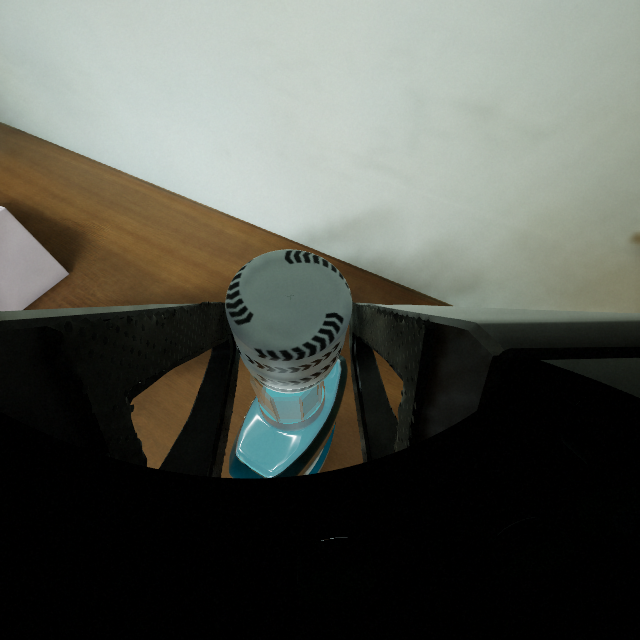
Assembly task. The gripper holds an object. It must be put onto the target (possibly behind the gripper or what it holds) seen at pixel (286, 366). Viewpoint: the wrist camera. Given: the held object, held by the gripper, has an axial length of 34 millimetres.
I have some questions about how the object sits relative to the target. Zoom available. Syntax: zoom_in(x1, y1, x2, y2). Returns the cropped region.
zoom_in(200, 240, 400, 440)
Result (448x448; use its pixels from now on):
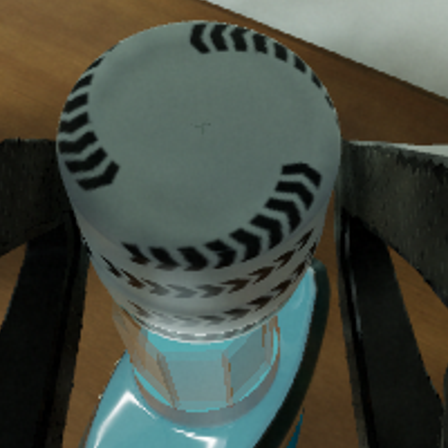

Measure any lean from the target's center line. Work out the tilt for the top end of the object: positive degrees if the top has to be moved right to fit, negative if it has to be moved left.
-1.9°

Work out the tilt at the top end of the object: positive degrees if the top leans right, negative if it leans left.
+1.9°

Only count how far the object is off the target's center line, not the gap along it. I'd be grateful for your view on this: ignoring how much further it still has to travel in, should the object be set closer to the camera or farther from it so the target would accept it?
closer

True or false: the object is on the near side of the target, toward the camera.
False

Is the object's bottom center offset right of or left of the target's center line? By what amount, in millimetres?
2.5 mm right

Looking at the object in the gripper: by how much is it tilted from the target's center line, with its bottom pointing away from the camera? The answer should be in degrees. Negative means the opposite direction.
9.0

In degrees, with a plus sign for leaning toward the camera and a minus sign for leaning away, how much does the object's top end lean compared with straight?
+9.0°
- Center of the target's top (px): (194, 282)
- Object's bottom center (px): (204, 240)
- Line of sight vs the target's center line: 26.5°
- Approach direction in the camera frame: [-0.02, 0.58, 0.81]
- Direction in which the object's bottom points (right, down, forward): [-0.08, 0.45, 0.89]
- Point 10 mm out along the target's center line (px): (189, 251)
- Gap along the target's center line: 3.6 mm
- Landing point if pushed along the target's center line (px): (205, 251)
